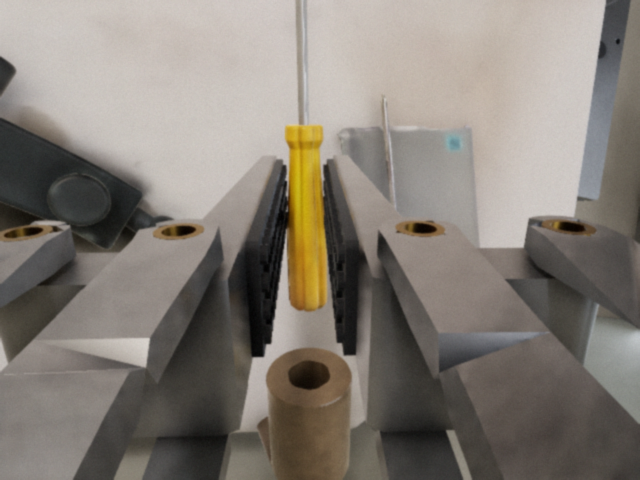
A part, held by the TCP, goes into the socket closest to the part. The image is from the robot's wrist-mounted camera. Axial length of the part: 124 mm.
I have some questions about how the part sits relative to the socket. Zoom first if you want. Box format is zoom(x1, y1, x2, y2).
zoom(110, 160, 410, 460)
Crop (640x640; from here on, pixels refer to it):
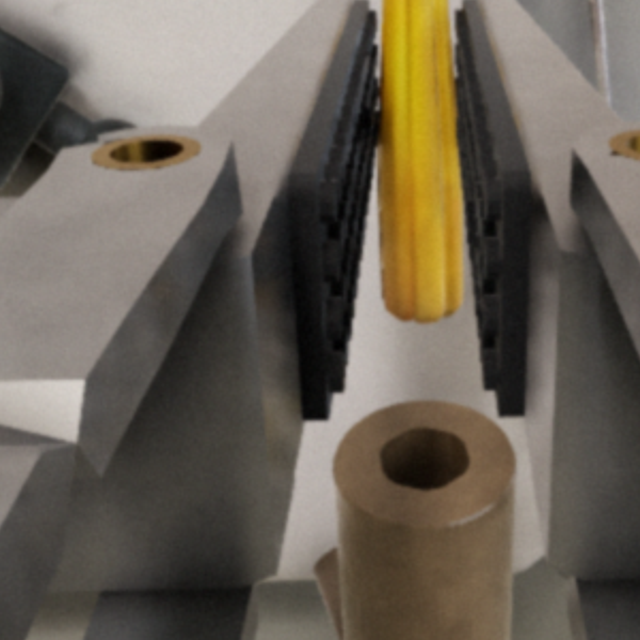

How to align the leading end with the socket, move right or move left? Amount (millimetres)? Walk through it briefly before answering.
Leading end at (422, 310), socket at (424, 457)
Gap along the axis ≈ 28.8 mm
Pushed straight in, it lands at (424, 456)
Its miss has a component of 0.3 px right
Scale that way ≈ 5.98 px/mm
Offset = 0.3 / 5.98 = 0.1 mm
Final answer: left, 0.1 mm

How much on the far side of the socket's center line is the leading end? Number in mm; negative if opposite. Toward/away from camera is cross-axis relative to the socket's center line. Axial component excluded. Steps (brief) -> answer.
Leading end at (422, 310), socket at (424, 457)
Gap along the axis ≈ 28.8 mm
Pushed straight in, it lands at (424, 456)
Its miss has a component of 1.0 px farther from the camera
Scale that way ≈ 4.12 px/mm
Offset = 1.0 / 4.12 = 0.2 mm
Final answer: 0.2

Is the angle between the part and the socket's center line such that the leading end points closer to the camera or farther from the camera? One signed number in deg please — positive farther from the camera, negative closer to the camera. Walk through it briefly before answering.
Leading end at (422, 310)
30 mm back along its center line: (417, 124)
If it were straight, that would be at (419, 131)
The difference has a component of 7.5 px farther from the camera
At about 2.6 px/mm, that's 7.5 / 2.6 = 2.9 mm
Its tail end leans asin(2.9 / 30) = 6° that way, so its leading end points closer to the camera
Final answer: -6
